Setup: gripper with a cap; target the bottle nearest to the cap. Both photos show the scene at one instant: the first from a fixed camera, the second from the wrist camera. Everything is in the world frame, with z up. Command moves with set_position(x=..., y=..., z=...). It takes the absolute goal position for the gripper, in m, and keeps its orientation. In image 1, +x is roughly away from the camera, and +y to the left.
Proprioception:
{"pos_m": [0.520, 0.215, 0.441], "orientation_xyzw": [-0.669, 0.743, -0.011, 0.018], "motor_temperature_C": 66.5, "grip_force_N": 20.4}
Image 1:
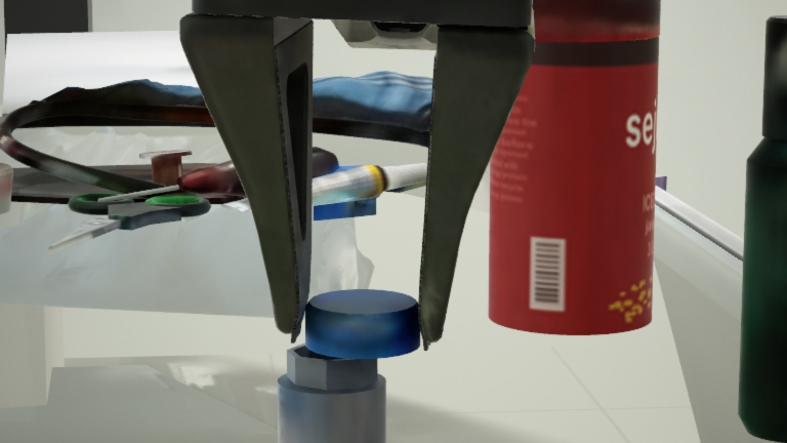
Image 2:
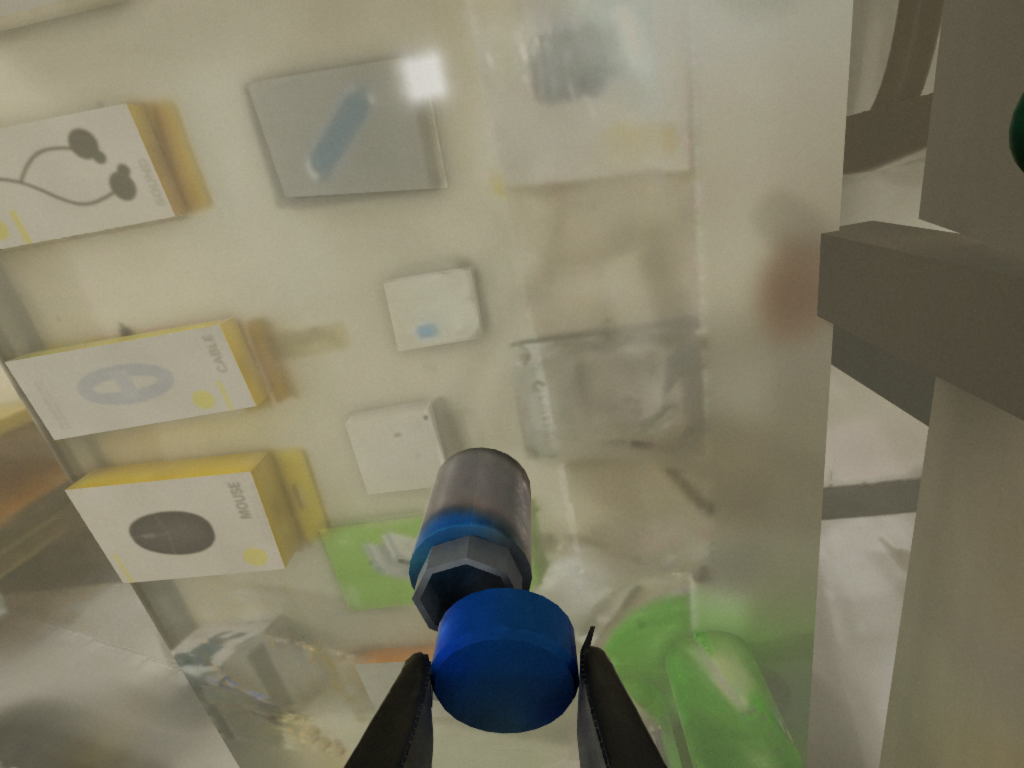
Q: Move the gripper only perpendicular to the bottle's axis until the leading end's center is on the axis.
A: set_position(x=0.527, y=0.222, z=0.441)
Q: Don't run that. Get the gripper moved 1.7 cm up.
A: set_position(x=0.520, y=0.215, z=0.458)
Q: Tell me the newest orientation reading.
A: [-0.669, 0.743, -0.011, 0.018]
